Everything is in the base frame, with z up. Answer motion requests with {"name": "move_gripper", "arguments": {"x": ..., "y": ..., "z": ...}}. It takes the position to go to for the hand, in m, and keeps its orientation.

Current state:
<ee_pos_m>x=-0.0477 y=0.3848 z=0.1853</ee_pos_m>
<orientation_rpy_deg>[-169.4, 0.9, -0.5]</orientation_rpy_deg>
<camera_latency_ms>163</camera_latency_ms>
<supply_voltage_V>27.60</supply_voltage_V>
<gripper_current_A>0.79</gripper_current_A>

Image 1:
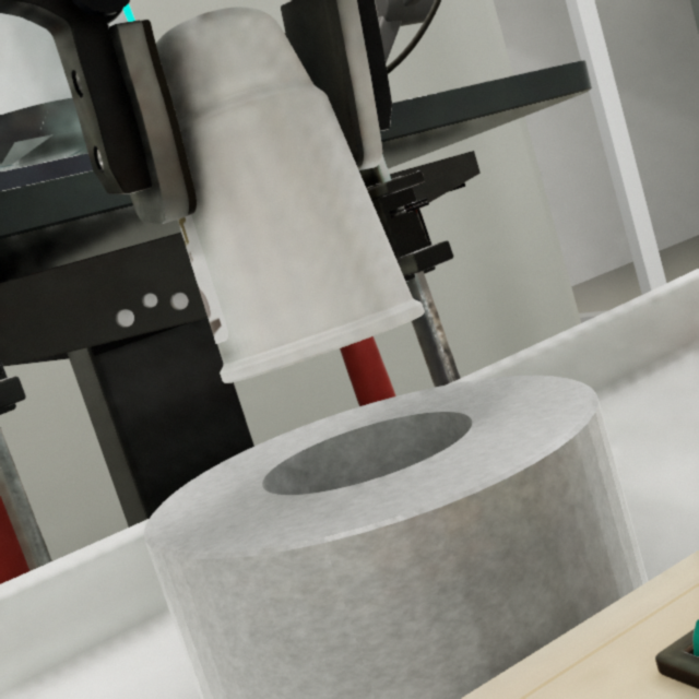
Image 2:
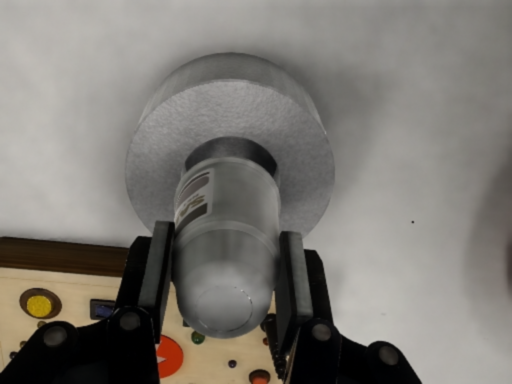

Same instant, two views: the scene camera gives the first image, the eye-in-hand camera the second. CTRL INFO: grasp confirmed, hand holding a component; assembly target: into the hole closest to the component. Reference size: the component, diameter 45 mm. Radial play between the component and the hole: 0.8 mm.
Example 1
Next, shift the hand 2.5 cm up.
{"name": "move_gripper", "arguments": {"x": -0.0477, "y": 0.3848, "z": 0.2103}}
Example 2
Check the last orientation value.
[-169.4, 0.9, -0.5]
